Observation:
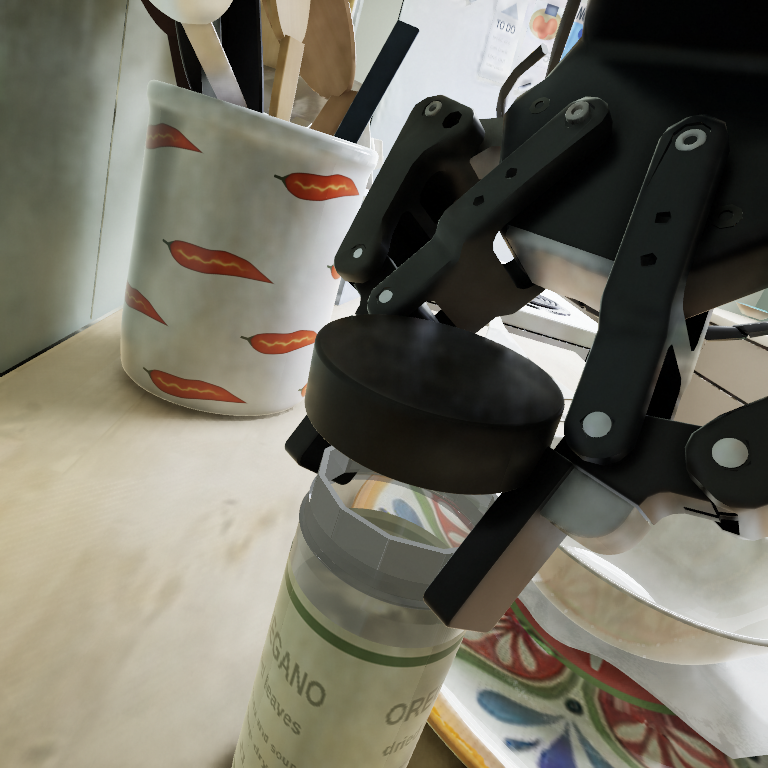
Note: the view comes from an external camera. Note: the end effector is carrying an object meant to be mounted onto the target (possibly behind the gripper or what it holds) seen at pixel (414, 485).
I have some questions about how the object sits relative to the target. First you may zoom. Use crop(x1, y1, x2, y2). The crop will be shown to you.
crop(250, 290, 670, 710)
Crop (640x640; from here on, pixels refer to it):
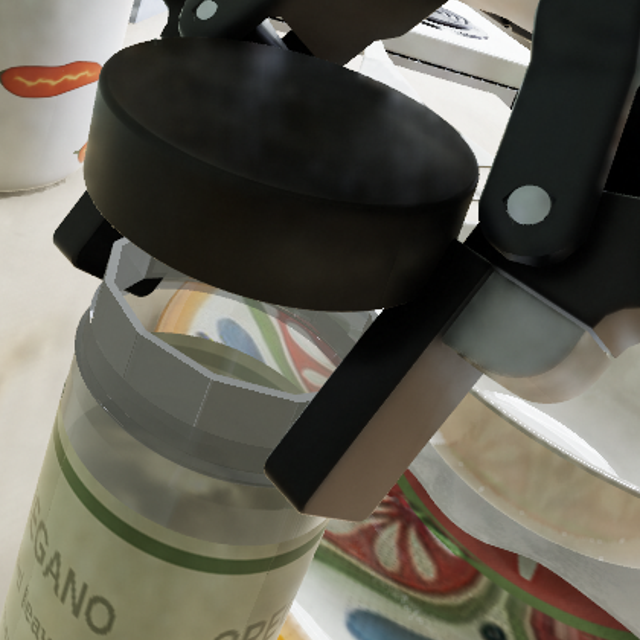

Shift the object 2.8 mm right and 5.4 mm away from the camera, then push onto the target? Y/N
No. Tilt the object's top 3° right and 4° away from the camera, pivoting on its leading end. Then make that move, and slide it straight on.

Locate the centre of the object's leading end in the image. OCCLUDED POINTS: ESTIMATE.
(266, 197)

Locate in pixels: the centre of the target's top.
(249, 298)

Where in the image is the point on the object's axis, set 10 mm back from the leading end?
(285, 132)

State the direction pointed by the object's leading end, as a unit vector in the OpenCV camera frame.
[-0.22, 0.88, 0.42]

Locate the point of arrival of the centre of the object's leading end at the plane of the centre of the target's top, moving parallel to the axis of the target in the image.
(225, 309)

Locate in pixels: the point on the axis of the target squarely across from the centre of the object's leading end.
(289, 191)

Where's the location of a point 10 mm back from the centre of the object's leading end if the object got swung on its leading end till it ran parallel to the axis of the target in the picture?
(289, 132)

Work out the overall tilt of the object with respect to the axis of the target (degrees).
5
